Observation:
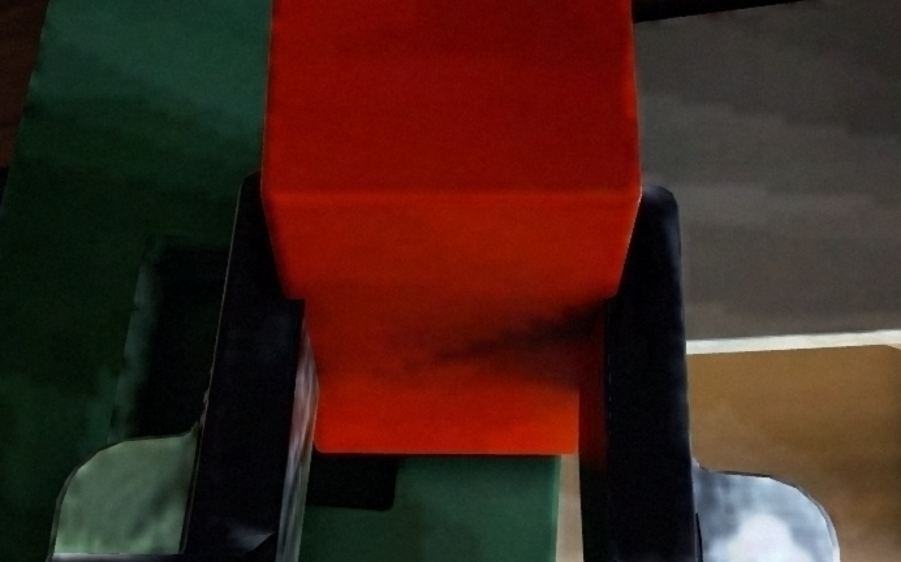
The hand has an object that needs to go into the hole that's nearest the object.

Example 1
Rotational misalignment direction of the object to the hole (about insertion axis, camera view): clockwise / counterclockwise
counterclockwise
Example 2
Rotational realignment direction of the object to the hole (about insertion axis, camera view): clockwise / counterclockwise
clockwise
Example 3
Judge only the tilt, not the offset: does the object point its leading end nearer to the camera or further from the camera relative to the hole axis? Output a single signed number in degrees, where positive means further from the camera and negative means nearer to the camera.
1
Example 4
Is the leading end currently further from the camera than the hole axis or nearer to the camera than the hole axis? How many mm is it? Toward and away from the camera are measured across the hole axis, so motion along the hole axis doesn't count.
3.7 mm nearer
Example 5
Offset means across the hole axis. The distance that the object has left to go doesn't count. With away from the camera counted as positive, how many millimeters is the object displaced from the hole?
-3.7 mm
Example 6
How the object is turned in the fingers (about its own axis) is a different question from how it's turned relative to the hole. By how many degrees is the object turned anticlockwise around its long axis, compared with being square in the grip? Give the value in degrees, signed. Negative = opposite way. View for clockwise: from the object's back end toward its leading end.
3
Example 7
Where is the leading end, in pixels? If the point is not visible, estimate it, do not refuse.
(446, 337)
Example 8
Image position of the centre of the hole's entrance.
(264, 364)
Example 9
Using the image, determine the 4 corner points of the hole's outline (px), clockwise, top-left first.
(146, 230), (419, 250), (393, 511), (98, 486)
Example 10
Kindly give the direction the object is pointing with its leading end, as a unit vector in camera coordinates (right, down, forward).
[0.03, 0.42, 0.91]
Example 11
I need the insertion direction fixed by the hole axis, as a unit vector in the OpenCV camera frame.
[0.04, 0.44, 0.90]
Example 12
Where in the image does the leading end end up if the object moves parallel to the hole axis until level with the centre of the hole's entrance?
(446, 368)
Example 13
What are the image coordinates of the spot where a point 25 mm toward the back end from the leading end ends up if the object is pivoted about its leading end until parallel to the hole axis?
(446, 233)
